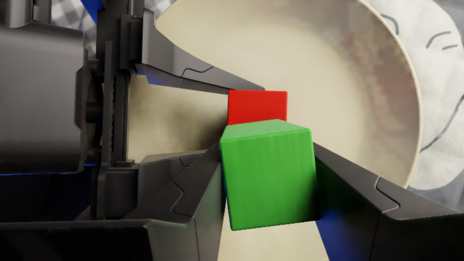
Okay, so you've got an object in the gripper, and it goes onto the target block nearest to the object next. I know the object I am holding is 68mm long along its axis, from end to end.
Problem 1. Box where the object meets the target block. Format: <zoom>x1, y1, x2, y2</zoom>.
<zoom>150, 40, 340, 230</zoom>
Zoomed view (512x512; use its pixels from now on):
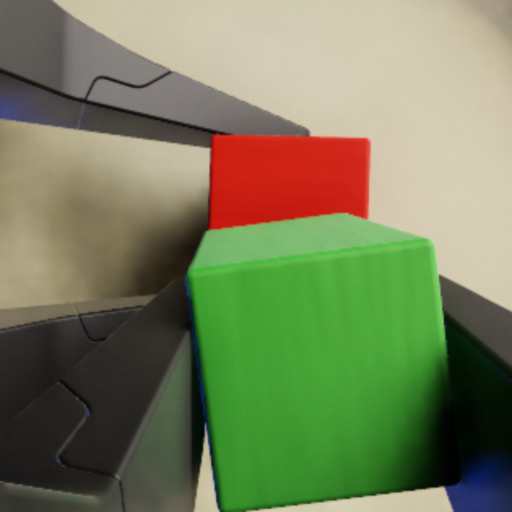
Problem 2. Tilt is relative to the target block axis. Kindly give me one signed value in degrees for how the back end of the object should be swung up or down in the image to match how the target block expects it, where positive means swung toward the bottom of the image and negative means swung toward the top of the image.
-5°
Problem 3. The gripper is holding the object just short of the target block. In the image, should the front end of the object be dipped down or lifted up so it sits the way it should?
down
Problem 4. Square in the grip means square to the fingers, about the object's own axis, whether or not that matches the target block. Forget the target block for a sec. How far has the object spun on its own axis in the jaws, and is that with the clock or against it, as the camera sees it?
6 degrees against the clock
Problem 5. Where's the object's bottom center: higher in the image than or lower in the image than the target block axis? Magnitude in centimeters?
1.52 cm lower
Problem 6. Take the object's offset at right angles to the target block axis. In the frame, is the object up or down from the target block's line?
It's down from the line in the frame.
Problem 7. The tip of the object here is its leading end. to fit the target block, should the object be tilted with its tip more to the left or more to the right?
right
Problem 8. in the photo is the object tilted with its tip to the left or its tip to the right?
left
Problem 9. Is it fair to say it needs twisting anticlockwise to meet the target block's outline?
No
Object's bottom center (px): [284, 293]
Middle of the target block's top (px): [287, 215]
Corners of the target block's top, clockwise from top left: [209, 133], [371, 135], [366, 300], [204, 293]
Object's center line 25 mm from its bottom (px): [294, 315]
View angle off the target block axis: 3°
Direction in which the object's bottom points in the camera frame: [0.01, -0.08, 1.00]
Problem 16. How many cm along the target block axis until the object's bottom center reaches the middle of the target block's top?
Unclear when looking along the axis: roughly 0.00 to 1.50 cm. A side view would settle it.
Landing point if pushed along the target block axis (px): [285, 292]
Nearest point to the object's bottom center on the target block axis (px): [286, 215]
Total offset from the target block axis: 1.52 cm
